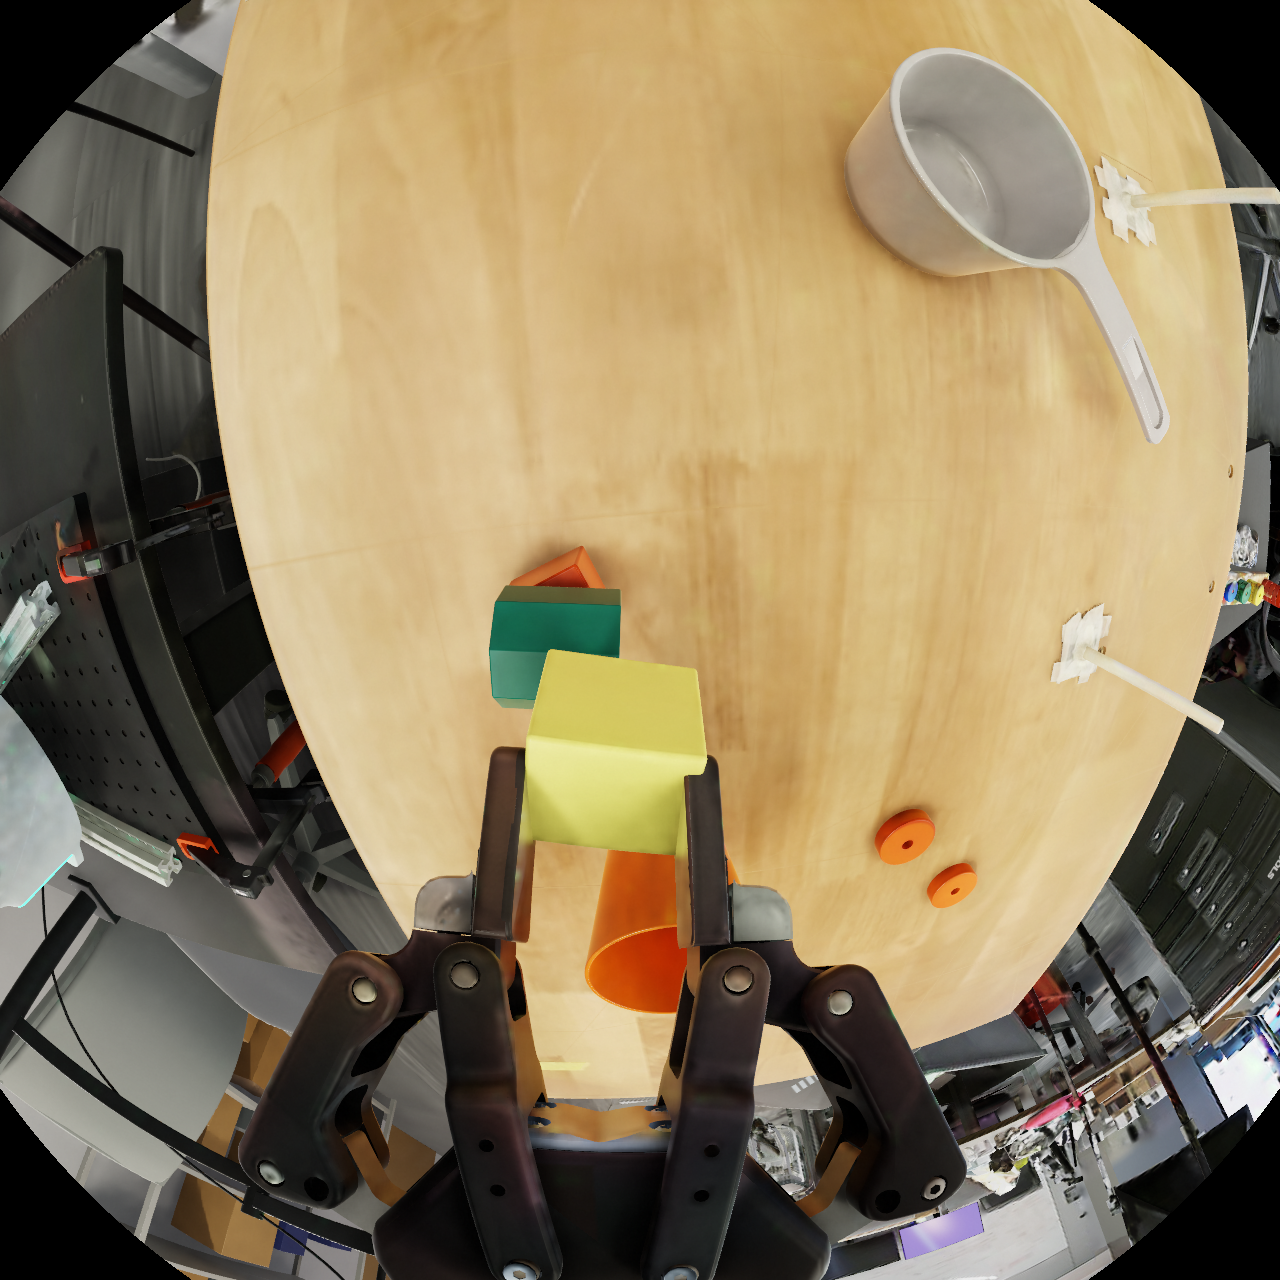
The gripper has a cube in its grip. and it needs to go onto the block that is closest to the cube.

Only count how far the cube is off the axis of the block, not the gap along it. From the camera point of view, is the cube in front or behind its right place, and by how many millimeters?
In front, 8.4 mm
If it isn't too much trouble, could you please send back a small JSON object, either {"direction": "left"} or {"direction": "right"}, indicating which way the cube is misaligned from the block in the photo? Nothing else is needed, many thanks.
{"direction": "right"}
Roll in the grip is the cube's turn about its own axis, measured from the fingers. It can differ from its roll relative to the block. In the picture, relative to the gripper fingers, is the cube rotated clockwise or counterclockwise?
It's rotated clockwise.
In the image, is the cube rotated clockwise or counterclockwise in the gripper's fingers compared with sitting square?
clockwise
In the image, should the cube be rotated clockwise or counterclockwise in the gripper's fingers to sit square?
counterclockwise
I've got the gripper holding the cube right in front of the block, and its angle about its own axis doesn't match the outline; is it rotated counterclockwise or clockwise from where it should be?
It's rotated 5.4° clockwise from where it should be.
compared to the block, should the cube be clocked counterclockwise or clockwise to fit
counterclockwise
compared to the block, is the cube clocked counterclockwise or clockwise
clockwise
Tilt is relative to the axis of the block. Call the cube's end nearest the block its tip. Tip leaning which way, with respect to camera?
Toward the camera.
